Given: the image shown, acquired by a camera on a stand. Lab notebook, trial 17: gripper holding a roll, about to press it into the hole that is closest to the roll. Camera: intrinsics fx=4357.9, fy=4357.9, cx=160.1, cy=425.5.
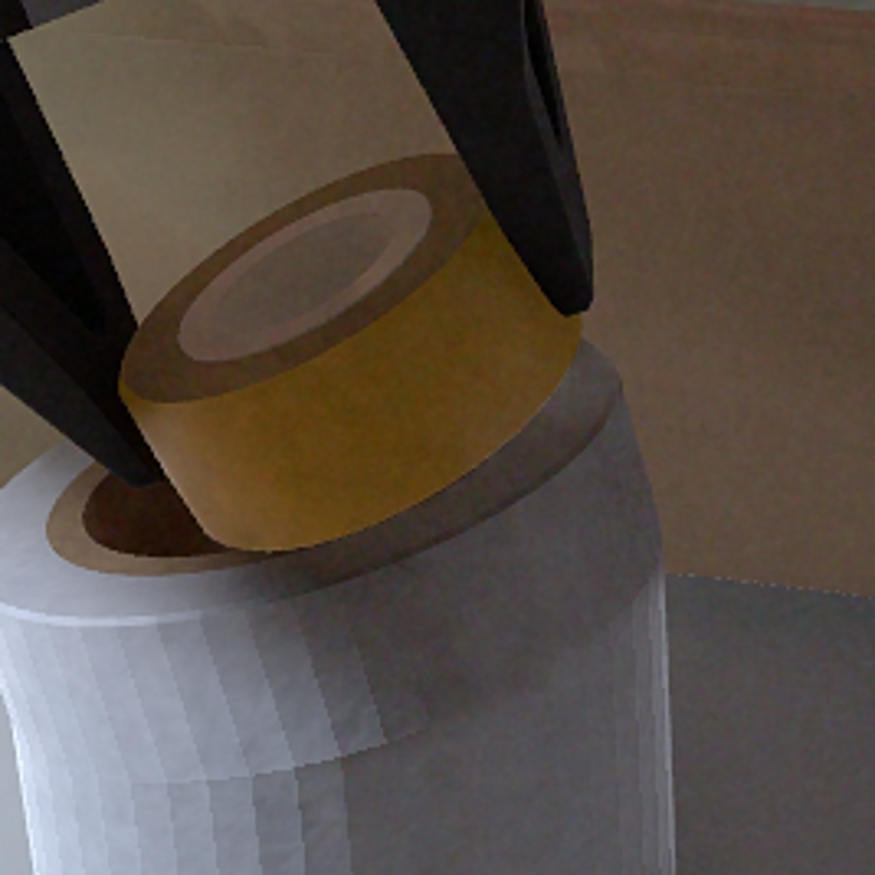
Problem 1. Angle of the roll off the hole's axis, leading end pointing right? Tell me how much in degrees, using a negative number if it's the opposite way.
13
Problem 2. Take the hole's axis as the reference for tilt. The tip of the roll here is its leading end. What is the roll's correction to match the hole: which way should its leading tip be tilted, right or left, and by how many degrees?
Left, 13 degrees
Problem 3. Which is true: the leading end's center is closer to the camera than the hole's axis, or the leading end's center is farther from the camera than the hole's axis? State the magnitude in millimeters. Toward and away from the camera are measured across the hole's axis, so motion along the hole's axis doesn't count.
21.2 mm closer
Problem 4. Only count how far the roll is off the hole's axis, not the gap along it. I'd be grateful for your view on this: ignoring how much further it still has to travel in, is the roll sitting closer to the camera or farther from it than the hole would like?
closer
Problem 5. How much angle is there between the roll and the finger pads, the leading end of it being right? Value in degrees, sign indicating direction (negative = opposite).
5
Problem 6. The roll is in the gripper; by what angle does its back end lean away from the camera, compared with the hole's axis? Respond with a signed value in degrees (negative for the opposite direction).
-3
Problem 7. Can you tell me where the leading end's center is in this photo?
(393, 424)
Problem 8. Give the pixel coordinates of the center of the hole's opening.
(284, 459)
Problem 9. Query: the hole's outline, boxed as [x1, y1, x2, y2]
[83, 368, 489, 557]
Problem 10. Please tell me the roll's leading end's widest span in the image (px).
434
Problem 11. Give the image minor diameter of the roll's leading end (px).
168
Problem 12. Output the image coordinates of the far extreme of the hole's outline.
(266, 391)
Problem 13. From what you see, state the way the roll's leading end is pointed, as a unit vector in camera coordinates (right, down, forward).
[0.49, 0.79, 0.36]
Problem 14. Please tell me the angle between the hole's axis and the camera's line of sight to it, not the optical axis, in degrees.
70
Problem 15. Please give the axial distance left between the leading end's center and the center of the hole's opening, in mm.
8.1
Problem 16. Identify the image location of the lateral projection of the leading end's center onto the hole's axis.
(263, 390)
